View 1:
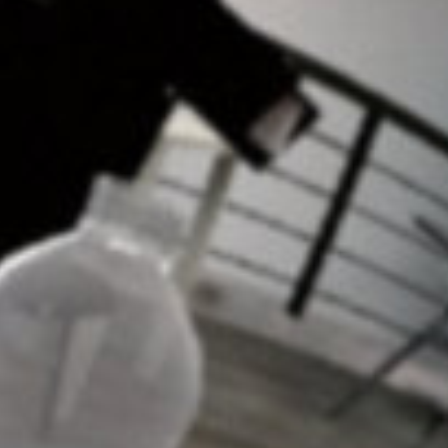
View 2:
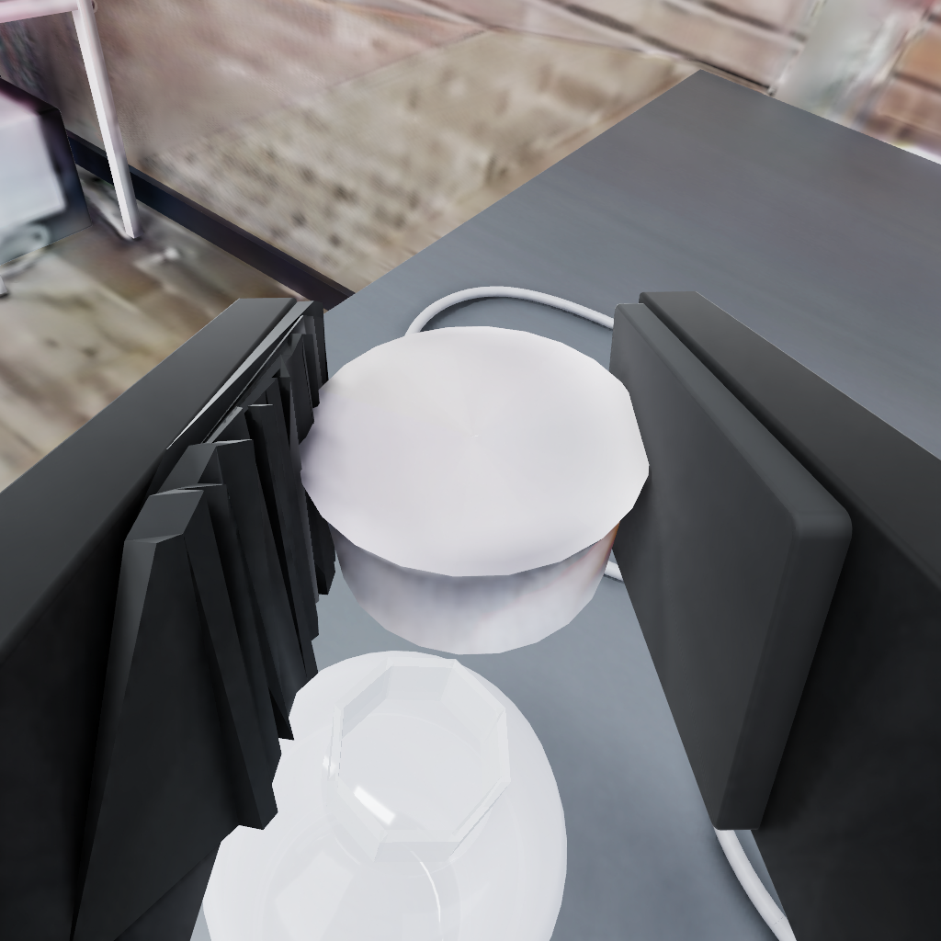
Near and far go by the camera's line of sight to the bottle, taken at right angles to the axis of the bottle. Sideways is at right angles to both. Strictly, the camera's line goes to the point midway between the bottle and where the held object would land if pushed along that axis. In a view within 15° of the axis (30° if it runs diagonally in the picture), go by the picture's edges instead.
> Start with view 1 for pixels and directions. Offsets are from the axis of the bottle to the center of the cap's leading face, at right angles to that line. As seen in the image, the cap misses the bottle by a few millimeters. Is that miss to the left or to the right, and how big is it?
To the right, 13 mm
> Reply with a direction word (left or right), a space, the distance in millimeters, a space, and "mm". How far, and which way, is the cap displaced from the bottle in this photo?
right 13 mm
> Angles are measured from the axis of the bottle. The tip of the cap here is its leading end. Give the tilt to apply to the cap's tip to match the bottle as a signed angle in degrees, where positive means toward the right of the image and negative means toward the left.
+5°
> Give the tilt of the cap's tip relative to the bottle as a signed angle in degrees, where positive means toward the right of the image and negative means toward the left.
-5°
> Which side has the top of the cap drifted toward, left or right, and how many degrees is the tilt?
Right, 5°
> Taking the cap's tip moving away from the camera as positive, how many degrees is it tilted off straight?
-9°
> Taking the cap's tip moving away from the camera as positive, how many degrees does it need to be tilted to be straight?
9°
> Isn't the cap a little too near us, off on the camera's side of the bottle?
Yes
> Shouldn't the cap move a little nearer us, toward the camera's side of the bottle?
No
